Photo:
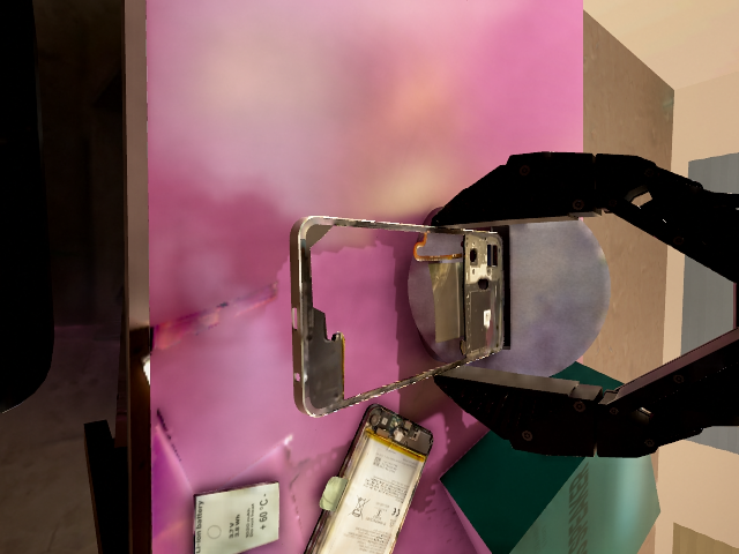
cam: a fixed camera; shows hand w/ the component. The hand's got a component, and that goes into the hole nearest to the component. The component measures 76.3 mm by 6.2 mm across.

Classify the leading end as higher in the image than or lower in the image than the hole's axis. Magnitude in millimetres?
2.5 mm lower
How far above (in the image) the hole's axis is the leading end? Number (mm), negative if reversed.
-2.5
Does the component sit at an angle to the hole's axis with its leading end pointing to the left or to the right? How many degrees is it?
20° right
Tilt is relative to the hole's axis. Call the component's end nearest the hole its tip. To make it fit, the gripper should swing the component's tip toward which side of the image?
Left
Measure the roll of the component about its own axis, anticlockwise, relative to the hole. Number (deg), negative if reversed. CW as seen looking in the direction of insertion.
0
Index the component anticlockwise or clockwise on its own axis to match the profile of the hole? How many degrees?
0°
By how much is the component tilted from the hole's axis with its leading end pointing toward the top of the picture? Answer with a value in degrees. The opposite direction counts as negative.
1
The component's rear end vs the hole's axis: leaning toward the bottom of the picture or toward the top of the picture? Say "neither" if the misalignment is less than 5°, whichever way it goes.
neither
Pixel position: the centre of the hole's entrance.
[500, 287]
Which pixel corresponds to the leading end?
[499, 291]
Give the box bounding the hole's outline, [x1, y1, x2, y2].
[490, 225, 510, 349]
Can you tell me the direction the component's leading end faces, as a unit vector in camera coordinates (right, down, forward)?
[0.67, -0.03, 0.74]
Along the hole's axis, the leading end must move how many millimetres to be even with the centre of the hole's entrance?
Hard to tell from nearly end-on: about 0 to 15 mm. A side view would settle it.
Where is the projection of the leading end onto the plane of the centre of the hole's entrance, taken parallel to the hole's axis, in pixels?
[500, 291]
